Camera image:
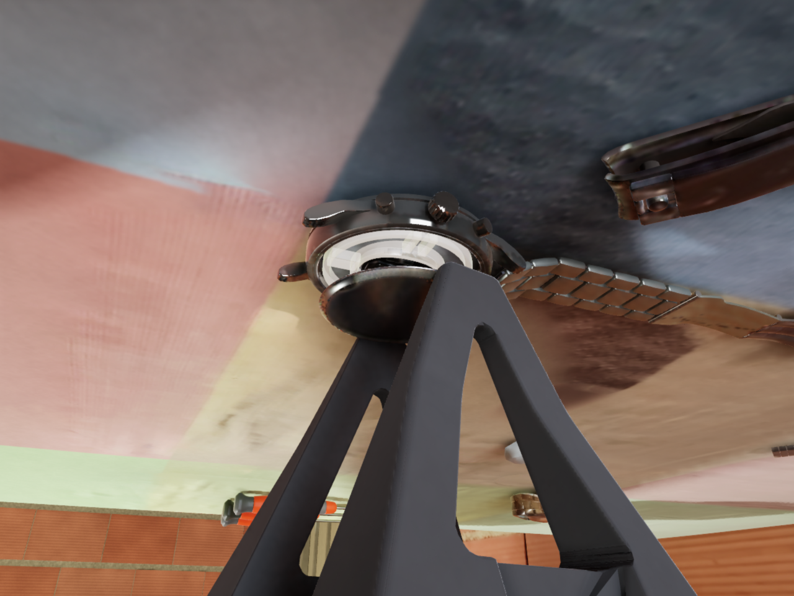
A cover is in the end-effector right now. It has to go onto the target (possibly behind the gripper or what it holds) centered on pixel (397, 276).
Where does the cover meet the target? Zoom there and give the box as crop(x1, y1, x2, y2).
crop(250, 80, 560, 390)
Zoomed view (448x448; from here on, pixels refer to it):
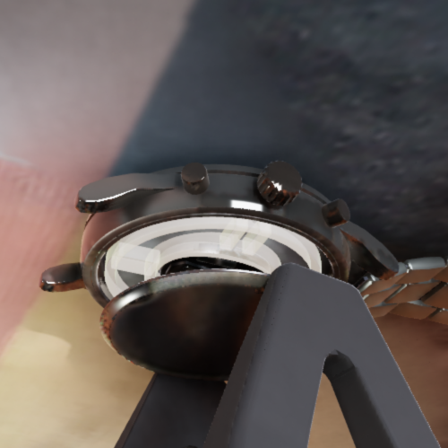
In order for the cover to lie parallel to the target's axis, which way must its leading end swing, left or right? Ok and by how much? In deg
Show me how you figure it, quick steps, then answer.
Leading end at (218, 324)
10 mm back along its center line: (218, 380)
If it were straight, that would be at (218, 380)
The difference has a component of 0.6 px right
At about 6.21 px/mm, that's 0.6 / 6.21 = 0.1 mm
Its tail end leans asin(0.1 / 10) = 1° that way, so its leading end points left
Answer: Right, 1 deg
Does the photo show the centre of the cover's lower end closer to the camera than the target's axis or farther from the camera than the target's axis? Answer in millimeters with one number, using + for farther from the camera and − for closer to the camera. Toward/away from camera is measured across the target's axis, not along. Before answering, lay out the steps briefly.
Leading end at (218, 324), target at (213, 284)
Gap along the axis ≈ 5.5 mm
Pushed straight on, it lands at (218, 295)
Its miss has a component of 10.9 px farther from the camera
Scale that way ≈ 2.9 px/mm
Offset = 10.9 / 2.9 = 3.8 mm
Answer: 3.8
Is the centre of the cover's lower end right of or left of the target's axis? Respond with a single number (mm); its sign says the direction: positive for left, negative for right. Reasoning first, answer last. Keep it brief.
Leading end at (218, 324), target at (213, 284)
Gap along the axis ≈ 5.5 mm
Pushed straight on, it lands at (218, 295)
Its miss has a component of 5.9 px right
Scale that way ≈ 5.97 px/mm
Offset = 5.9 / 5.97 = 1.0 mm
Answer: -1.0
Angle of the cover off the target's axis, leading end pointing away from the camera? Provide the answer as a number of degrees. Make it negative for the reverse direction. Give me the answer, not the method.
0
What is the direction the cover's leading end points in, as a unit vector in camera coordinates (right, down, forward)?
[0.00, -0.89, 0.46]
